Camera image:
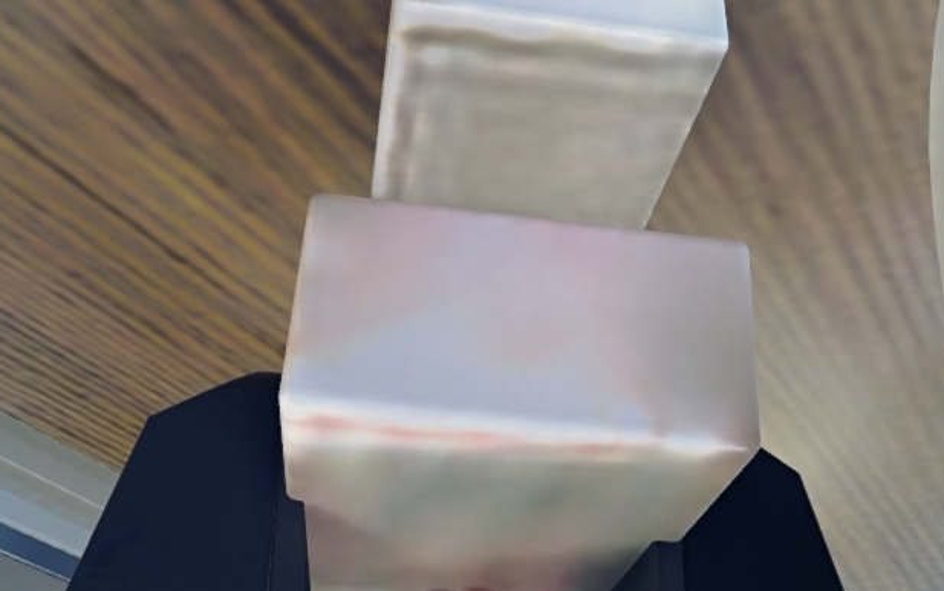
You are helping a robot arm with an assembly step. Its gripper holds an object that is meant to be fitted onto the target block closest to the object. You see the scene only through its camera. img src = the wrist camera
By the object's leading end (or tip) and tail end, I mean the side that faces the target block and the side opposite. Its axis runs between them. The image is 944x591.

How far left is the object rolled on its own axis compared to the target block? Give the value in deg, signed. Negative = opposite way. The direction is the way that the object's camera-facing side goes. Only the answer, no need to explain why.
2
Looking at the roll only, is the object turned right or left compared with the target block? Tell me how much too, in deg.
2° left
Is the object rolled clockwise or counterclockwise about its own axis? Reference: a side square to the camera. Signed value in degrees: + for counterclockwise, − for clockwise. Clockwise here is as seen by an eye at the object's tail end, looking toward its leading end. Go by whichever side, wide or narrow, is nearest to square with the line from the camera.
-5
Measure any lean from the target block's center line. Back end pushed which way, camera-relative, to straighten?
Toward the camera.
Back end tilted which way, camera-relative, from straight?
Away from the camera.
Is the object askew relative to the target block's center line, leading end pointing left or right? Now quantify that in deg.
1° right
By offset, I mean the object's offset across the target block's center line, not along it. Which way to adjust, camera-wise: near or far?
Near.
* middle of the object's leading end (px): (479, 399)
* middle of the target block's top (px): (533, 134)
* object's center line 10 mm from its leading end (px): (472, 510)
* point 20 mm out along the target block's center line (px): (530, 315)
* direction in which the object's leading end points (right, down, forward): [0.06, -0.87, 0.48]
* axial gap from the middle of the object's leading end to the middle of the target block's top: 24.2 mm
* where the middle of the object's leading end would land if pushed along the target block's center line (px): (489, 181)
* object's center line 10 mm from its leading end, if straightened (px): (475, 507)
